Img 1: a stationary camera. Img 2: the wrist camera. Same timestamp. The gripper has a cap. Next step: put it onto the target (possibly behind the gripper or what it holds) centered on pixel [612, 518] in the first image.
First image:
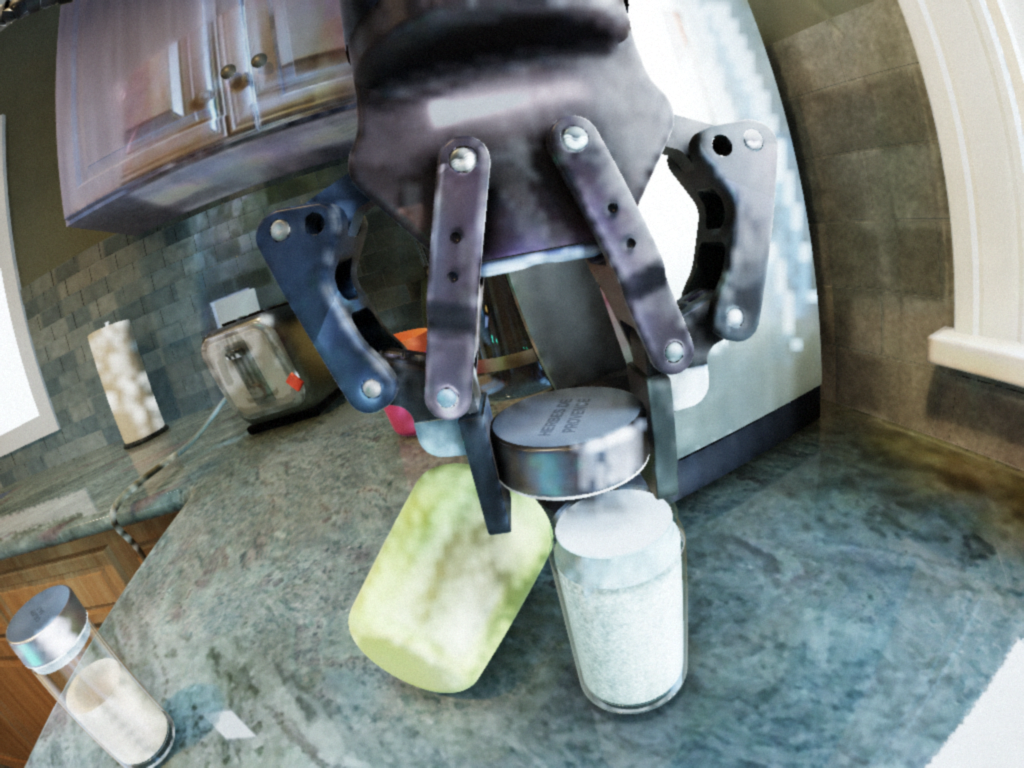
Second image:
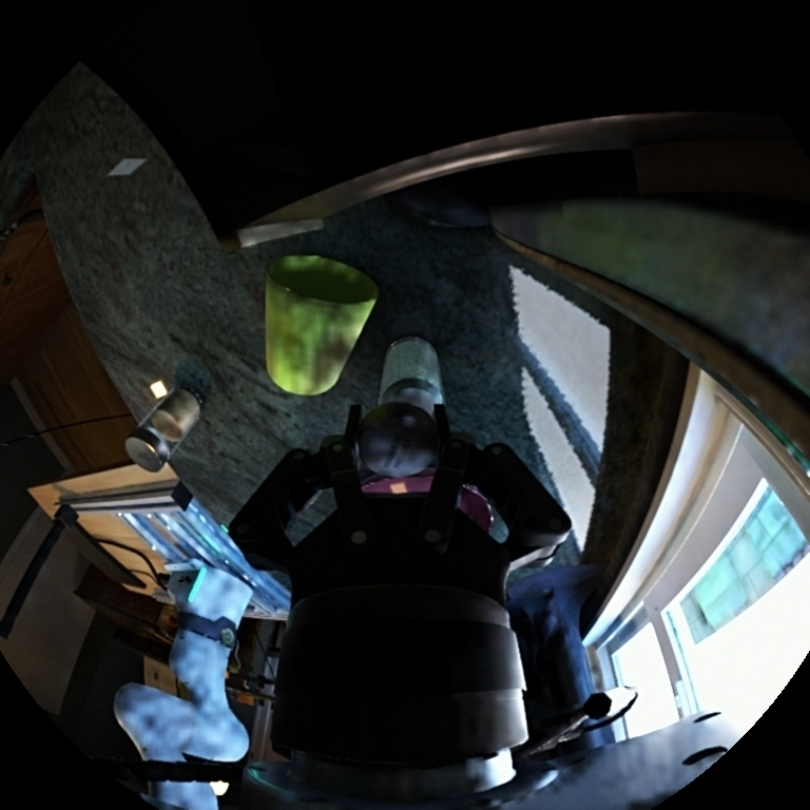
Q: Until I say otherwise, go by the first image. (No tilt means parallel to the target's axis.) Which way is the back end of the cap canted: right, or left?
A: It's canted right.
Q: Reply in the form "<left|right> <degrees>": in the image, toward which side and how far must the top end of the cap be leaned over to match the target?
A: left 3
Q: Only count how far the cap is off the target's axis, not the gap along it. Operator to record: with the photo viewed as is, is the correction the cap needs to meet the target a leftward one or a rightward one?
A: Rightward
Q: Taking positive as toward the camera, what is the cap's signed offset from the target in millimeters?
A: -1 mm
